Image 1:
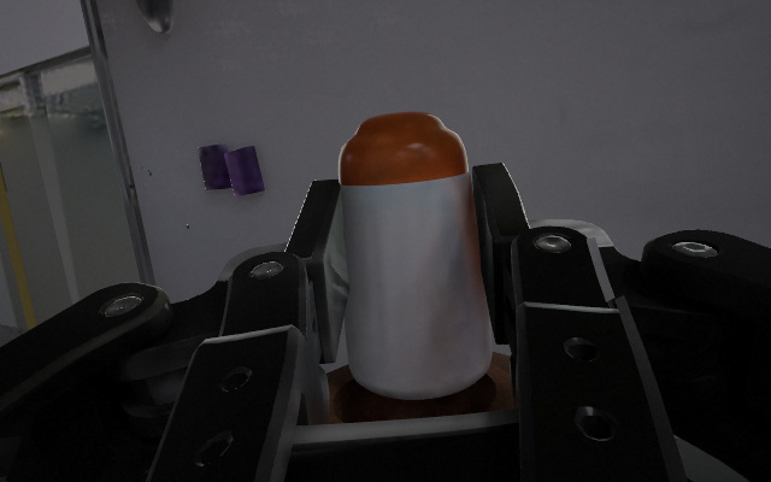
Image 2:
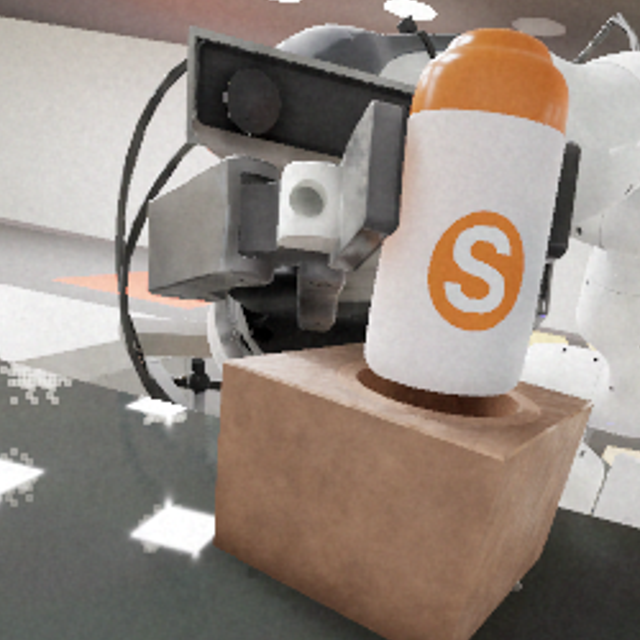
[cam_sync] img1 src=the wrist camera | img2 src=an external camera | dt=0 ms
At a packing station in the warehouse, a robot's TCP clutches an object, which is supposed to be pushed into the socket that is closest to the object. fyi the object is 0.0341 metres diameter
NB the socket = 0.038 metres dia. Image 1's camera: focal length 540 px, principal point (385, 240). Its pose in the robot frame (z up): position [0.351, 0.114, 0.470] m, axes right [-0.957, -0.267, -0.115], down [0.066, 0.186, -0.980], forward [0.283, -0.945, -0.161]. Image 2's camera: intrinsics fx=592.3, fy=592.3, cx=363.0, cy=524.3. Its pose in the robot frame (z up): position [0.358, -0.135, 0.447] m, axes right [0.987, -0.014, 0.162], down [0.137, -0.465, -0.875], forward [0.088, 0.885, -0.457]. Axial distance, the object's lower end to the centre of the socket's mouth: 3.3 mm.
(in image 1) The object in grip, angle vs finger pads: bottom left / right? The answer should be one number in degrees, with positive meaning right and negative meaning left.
0
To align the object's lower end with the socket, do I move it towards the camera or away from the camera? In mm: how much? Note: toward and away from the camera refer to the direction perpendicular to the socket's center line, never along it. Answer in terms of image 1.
4.6 mm towards
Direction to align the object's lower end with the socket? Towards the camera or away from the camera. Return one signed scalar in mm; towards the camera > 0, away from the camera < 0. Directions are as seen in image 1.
4.6
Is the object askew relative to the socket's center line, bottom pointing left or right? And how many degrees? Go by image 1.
1 degree left
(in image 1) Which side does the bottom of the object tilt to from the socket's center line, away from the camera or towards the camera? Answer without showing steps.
away
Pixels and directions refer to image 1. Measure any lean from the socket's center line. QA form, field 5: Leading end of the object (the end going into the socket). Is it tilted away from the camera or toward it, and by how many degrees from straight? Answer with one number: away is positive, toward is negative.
3°
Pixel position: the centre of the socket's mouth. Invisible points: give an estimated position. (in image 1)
(413, 392)
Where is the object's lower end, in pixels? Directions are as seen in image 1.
(421, 370)
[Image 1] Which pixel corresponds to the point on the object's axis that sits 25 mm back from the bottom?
(411, 270)
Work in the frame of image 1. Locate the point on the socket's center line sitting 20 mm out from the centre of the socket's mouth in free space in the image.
(404, 310)
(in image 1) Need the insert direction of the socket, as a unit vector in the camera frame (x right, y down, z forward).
[0.11, 0.98, 0.16]
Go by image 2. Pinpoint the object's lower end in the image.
(439, 379)
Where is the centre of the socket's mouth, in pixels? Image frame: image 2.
(437, 389)
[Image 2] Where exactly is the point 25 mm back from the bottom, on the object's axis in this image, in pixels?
(462, 256)
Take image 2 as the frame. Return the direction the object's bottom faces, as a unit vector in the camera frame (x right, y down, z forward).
[-0.13, 0.90, 0.42]
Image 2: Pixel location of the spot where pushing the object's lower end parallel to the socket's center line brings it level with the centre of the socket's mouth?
(436, 394)
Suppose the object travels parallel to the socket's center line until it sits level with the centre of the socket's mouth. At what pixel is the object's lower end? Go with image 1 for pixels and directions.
(422, 383)
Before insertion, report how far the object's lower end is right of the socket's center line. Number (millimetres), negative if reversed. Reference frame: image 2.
-0.2
